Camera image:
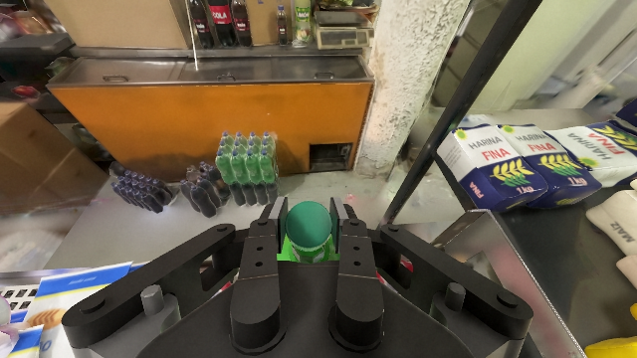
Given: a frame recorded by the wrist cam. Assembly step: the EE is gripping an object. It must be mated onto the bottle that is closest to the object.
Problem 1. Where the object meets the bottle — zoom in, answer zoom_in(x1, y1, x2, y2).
zoom_in(250, 200, 350, 300)
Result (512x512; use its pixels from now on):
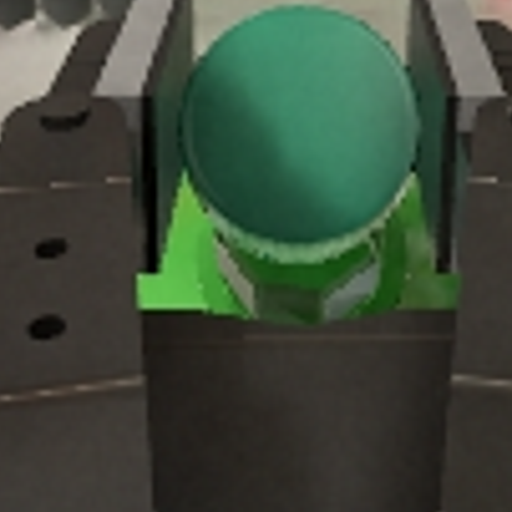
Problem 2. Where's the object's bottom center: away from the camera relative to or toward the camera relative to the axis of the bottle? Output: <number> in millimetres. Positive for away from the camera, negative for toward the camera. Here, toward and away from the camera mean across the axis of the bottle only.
4
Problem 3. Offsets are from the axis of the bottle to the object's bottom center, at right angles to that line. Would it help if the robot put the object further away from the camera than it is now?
No
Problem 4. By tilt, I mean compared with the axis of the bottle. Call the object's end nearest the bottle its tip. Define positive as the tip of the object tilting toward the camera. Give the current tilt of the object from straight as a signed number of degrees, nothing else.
-17
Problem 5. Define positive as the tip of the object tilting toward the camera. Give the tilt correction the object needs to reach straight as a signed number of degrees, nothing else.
17
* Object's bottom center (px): (300,142)
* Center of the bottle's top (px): (303,212)
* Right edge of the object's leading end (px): (414,143)
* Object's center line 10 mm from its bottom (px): (300,128)
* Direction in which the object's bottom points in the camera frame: [-0.04, 0.39, 0.92]
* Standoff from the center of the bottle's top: 14 mm
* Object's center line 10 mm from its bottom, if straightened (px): (300,107)
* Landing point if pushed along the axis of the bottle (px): (299,188)
